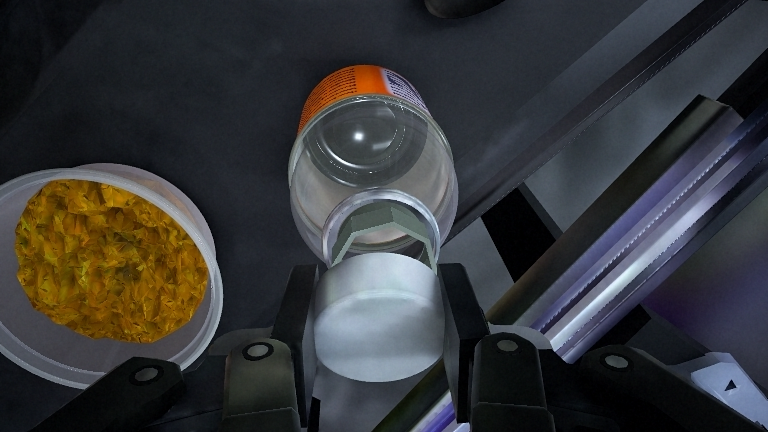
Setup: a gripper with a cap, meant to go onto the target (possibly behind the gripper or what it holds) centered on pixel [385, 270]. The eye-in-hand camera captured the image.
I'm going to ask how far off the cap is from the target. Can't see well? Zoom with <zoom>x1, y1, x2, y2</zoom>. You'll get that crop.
<zoom>250, 172, 510, 432</zoom>
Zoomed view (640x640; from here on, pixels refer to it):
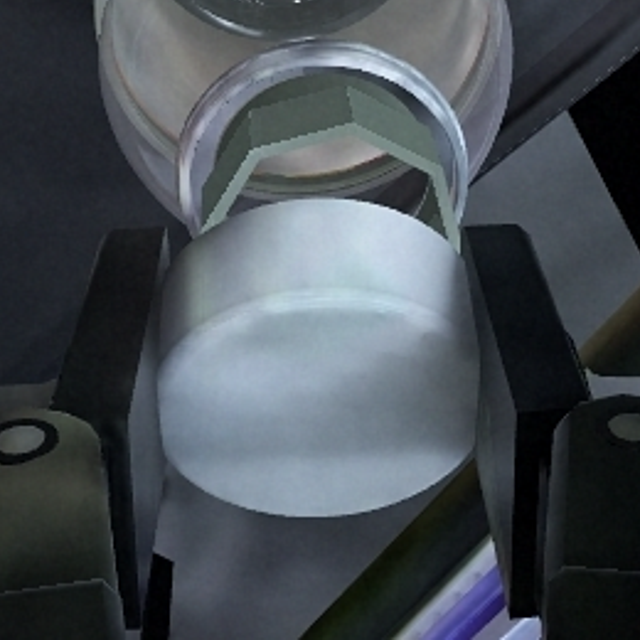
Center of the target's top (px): (334, 242)
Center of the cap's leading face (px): (315, 316)
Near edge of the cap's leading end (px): (299, 197)
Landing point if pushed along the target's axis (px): (311, 278)
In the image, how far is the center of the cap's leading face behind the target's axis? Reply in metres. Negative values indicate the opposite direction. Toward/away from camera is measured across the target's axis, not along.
+0.004
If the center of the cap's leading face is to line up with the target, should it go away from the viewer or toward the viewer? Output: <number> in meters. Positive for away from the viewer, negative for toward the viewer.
-0.004
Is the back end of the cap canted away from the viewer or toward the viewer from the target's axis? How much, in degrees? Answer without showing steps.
Away, 15°
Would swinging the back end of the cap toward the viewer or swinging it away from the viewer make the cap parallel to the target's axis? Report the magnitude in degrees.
Toward, 15°
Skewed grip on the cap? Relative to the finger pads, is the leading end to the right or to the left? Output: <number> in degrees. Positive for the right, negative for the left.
-1
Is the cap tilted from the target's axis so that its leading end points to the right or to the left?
Right
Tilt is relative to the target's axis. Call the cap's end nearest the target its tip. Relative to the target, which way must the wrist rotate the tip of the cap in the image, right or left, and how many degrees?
Left, 2 degrees
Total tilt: 15°
